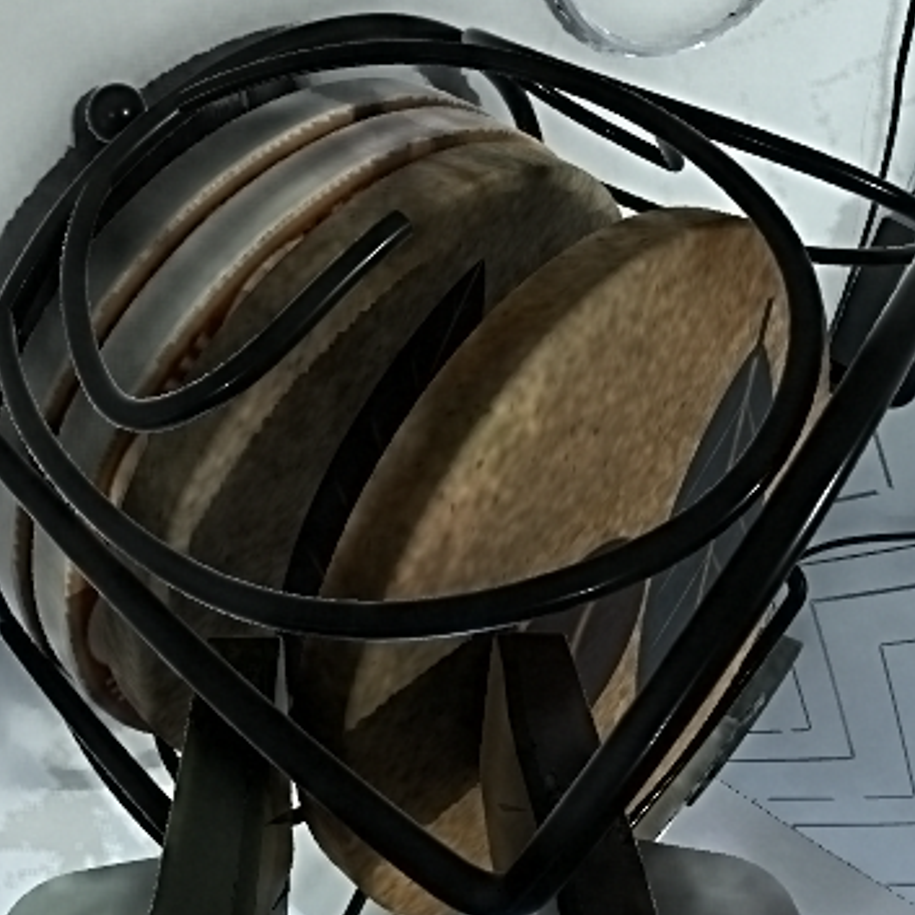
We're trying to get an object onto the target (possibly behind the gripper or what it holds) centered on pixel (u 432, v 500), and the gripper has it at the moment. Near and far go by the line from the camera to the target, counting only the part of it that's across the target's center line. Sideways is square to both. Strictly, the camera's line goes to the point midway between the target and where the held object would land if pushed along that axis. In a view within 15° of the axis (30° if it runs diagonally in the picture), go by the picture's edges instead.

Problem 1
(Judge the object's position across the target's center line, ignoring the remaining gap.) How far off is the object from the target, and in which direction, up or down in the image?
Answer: 4.3 mm up
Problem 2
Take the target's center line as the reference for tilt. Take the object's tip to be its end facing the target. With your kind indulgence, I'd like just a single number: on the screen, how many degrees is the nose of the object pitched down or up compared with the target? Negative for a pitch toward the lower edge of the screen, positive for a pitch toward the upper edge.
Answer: -5°
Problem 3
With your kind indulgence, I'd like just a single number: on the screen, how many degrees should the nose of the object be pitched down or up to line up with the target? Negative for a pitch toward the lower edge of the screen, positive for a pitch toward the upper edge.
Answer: +5°
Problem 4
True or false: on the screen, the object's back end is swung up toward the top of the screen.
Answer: True
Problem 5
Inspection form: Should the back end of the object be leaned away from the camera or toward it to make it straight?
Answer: The back end should be leaned 16° away from the camera.
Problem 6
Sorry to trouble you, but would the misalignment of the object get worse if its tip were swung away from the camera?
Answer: Yes
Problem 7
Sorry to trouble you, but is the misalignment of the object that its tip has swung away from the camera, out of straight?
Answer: Yes
